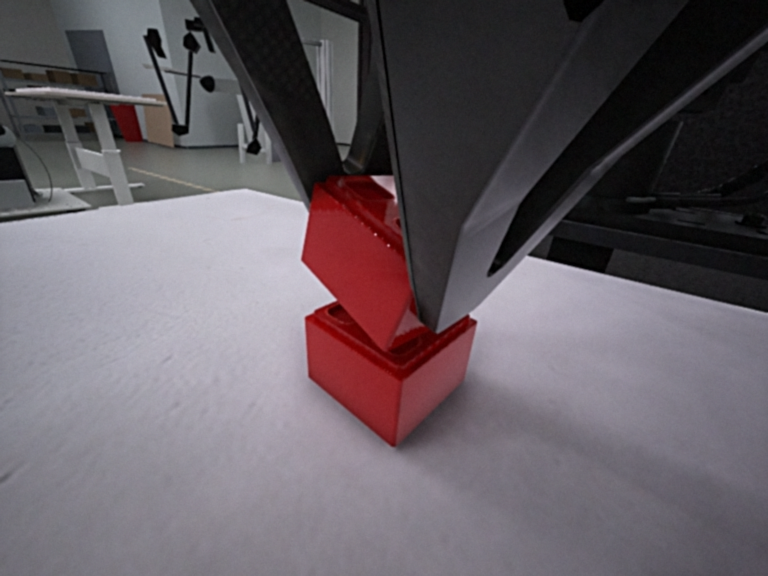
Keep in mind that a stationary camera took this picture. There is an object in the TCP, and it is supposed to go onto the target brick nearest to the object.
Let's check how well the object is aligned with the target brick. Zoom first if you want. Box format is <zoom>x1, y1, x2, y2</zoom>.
<zoom>240, 180, 540, 480</zoom>
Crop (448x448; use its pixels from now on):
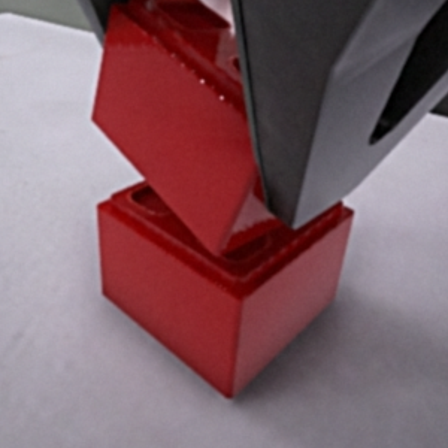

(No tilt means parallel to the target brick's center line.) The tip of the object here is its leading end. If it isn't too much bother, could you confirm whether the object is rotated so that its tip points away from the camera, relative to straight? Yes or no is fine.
Yes

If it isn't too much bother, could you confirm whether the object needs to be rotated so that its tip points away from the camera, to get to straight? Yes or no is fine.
No

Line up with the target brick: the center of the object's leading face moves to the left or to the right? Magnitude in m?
right, 0.0014 m

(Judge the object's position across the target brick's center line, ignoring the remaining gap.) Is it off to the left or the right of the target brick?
left

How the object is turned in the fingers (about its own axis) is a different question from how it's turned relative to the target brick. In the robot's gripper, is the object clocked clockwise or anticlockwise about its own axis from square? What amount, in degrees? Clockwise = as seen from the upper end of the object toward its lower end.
0°

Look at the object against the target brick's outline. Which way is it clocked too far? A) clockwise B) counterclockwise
A

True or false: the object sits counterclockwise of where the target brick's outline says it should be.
False.

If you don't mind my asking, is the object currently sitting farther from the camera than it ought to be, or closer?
farther

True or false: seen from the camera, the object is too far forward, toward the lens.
False

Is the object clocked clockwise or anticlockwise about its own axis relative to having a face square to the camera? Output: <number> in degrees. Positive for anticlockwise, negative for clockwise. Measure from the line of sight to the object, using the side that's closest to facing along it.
-35

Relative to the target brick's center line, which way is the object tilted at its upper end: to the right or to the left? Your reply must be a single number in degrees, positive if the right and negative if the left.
14

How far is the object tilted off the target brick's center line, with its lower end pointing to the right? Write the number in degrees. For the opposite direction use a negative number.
-14
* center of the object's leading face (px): (223, 156)
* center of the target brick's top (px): (228, 197)
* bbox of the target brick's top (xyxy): [104, 144, 348, 281]
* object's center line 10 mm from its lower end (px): (243, 105)
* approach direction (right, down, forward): [-0.06, 0.89, 0.46]
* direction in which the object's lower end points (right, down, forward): [-0.29, 0.76, 0.58]
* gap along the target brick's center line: 0.0067 m
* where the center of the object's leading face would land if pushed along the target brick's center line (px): (220, 192)
